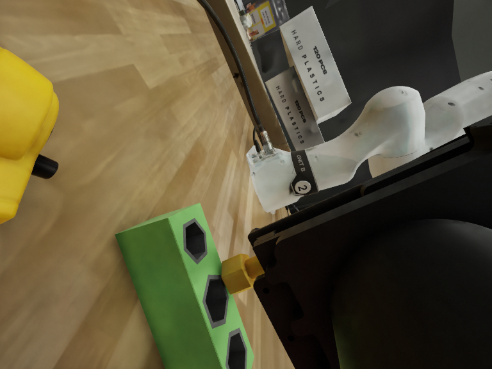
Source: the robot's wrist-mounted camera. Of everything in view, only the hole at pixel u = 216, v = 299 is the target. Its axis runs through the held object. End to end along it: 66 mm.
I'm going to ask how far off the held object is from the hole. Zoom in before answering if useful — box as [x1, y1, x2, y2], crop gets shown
[160, 210, 300, 350]
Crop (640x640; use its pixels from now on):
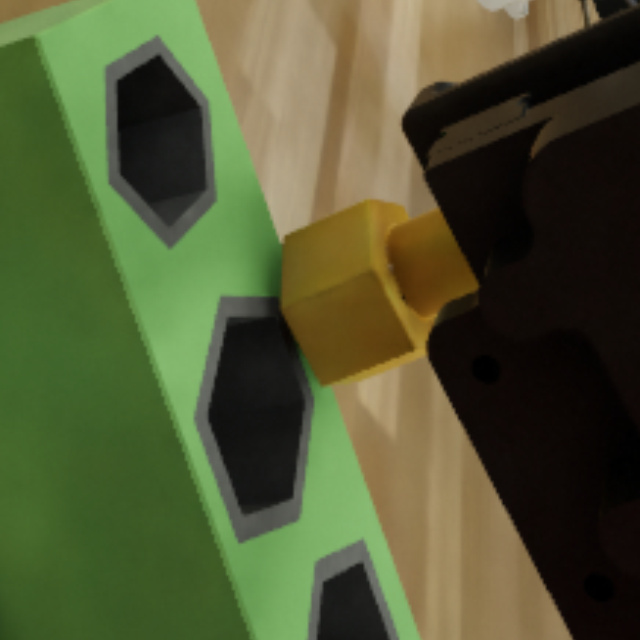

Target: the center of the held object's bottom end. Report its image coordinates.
[320, 309]

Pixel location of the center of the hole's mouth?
[260, 408]

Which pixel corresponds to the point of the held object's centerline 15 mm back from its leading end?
[394, 278]

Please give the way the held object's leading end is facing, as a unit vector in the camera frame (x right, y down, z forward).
[-0.86, 0.45, 0.23]

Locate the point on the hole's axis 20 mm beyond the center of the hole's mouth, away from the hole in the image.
[376, 387]

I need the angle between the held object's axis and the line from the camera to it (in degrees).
64

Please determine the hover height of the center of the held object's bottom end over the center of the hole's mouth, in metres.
0.0043

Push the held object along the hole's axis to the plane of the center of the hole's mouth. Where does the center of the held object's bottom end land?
[299, 313]

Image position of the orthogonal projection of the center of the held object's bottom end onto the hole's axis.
[284, 403]

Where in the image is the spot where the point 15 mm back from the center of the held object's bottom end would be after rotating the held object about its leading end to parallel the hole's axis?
[398, 293]

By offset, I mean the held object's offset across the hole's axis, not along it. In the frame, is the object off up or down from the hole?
up

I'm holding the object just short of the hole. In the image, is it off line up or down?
up

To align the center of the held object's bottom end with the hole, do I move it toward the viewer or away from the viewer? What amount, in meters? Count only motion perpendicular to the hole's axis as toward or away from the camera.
0.0174 m toward

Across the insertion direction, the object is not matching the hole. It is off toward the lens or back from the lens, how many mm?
Back from the lens, 17.4 mm.

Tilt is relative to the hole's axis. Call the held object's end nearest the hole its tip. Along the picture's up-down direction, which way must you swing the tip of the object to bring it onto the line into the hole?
Upward

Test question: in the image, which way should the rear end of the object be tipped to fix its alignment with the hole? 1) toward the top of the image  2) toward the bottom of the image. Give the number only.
2
